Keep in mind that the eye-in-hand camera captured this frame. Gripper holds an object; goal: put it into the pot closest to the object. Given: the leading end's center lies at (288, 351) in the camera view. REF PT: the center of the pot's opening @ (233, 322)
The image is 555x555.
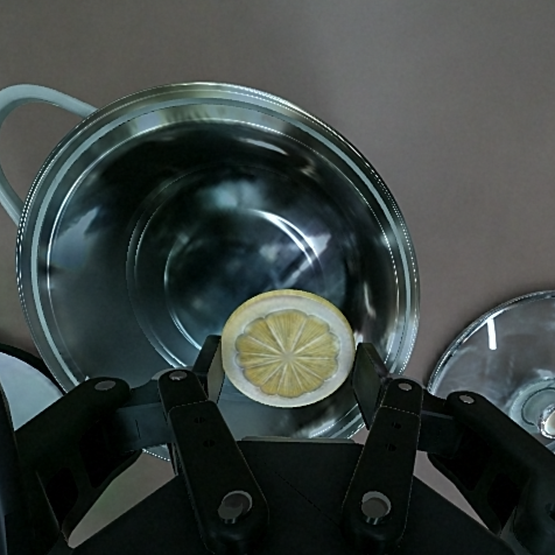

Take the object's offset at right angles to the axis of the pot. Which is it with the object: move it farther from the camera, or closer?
Move it farther from the camera, 19.7 mm.
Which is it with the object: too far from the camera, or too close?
Too close to the camera, 19.7 mm.
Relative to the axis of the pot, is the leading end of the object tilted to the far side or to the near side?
near side
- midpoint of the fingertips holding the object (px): (288, 351)
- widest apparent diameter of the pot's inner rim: 351 px
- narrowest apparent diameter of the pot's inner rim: 317 px
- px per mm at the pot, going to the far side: 1.4
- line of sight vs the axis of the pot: 19.9 degrees
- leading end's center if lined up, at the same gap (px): (211, 374)
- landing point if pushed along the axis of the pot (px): (287, 306)
